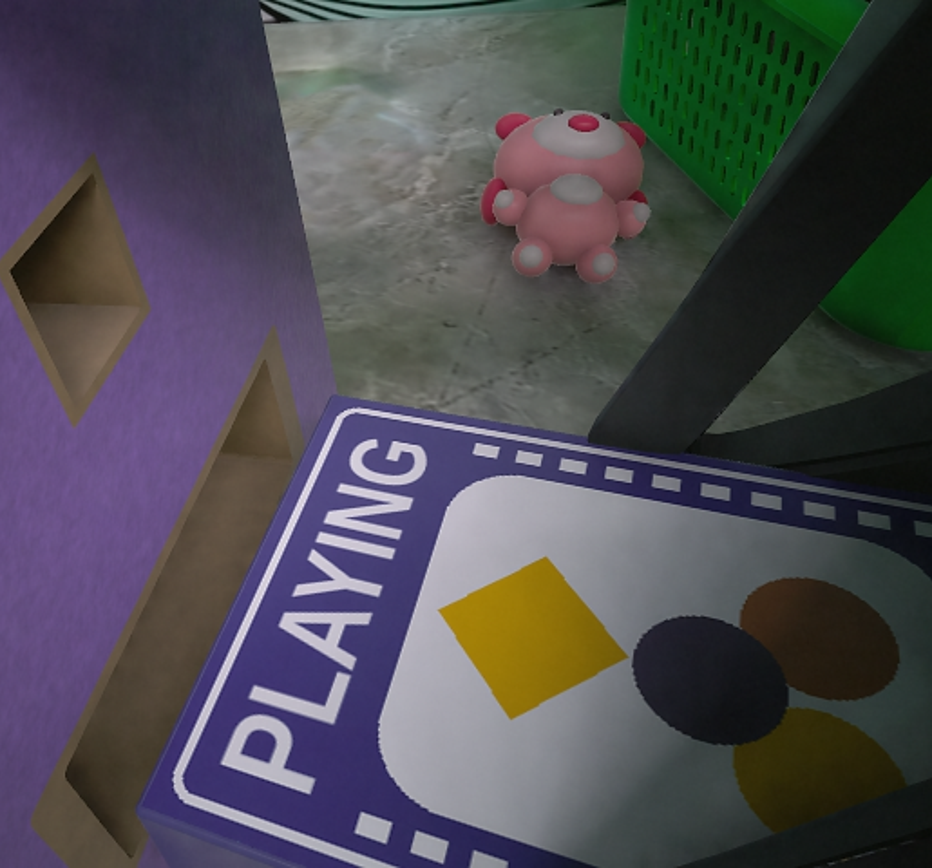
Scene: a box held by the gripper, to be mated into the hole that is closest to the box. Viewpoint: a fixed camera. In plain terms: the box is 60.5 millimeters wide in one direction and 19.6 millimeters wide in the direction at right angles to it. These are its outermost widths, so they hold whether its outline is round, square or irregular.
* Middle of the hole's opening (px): [205, 581]
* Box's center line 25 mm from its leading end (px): [459, 663]
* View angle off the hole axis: 66°
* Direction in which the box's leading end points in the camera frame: [-0.92, -0.17, 0.36]
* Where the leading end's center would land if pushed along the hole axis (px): [204, 600]
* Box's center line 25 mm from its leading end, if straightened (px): [461, 644]
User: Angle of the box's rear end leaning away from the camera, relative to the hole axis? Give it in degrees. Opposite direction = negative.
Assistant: 2
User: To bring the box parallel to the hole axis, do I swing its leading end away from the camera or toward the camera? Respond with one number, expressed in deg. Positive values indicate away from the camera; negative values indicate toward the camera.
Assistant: 2
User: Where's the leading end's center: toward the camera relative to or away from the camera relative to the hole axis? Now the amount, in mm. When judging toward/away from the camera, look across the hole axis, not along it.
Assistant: Away, 1 mm
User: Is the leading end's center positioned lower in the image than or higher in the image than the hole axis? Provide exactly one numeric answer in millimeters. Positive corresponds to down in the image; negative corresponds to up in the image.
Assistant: 2
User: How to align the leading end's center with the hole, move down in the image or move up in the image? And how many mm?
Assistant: Up, 2 mm
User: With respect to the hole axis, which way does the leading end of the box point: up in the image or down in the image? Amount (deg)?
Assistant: Up, 5°
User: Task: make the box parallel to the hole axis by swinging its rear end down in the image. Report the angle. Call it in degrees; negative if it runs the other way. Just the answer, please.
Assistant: -5
